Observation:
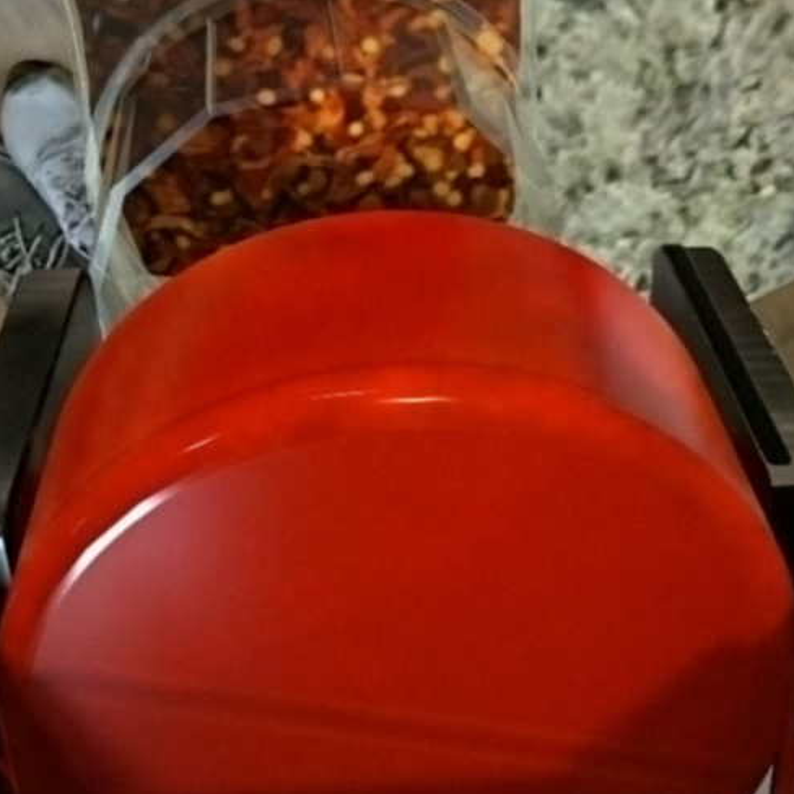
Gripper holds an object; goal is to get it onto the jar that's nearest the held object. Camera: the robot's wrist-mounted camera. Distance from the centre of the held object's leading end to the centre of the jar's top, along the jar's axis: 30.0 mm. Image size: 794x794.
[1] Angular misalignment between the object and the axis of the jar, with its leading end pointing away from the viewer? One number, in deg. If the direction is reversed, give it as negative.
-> 8

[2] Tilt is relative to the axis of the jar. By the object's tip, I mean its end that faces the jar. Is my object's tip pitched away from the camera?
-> Yes.

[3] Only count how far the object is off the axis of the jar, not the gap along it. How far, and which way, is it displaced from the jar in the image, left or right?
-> 2.3 mm right

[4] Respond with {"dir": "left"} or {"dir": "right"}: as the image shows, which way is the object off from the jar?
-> {"dir": "right"}

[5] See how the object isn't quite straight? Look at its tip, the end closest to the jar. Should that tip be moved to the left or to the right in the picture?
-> Left

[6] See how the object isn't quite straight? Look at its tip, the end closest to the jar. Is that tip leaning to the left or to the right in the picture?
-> Right

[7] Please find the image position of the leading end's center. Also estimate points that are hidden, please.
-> (386, 505)

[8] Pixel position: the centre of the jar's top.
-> (332, 286)

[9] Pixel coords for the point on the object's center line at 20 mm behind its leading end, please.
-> (401, 701)

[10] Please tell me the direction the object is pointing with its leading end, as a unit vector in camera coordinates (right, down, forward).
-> [-0.05, -0.44, 0.90]

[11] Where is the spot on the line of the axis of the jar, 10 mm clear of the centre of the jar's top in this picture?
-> (340, 350)

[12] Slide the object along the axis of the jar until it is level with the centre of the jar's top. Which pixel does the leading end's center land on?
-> (353, 283)
